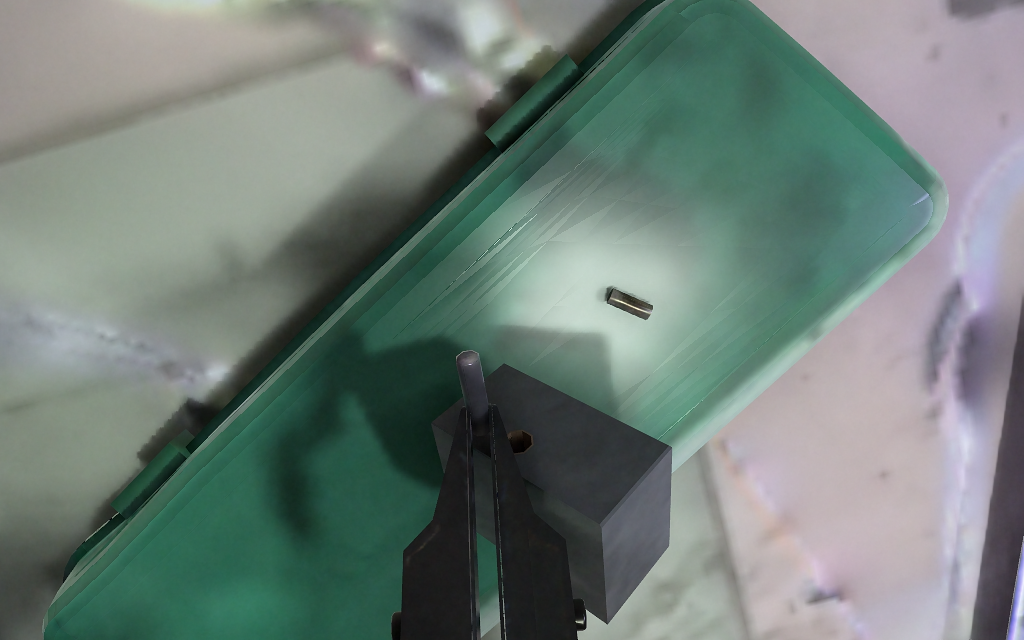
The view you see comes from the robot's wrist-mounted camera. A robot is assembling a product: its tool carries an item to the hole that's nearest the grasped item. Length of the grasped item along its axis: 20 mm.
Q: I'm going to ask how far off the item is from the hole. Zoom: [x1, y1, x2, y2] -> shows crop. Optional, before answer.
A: [410, 340, 560, 490]
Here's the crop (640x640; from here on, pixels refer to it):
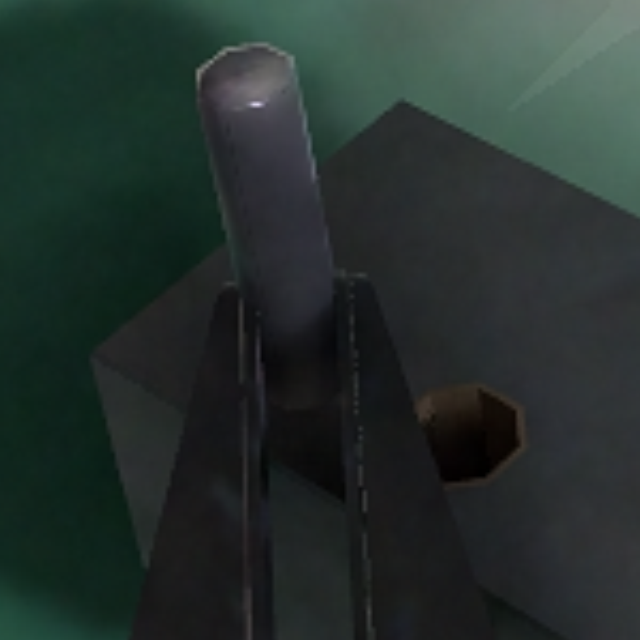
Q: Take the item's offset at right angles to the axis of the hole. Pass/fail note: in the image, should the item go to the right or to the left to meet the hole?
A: To the right
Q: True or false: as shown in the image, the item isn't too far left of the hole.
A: False
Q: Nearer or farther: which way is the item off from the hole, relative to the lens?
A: Farther
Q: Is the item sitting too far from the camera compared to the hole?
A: Yes
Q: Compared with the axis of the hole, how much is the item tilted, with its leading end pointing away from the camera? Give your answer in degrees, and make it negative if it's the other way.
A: 0
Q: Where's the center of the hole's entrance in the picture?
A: (456, 435)
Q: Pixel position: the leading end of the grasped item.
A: (306, 378)
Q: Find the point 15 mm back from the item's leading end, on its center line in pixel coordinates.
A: (259, 153)
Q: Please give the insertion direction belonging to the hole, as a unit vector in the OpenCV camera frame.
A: [0.11, 0.79, 0.60]
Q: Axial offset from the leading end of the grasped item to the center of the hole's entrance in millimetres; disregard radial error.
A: 4.2 mm
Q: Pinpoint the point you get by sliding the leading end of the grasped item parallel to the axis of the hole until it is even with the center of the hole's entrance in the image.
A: (318, 437)
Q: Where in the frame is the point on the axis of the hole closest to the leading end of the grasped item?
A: (447, 375)
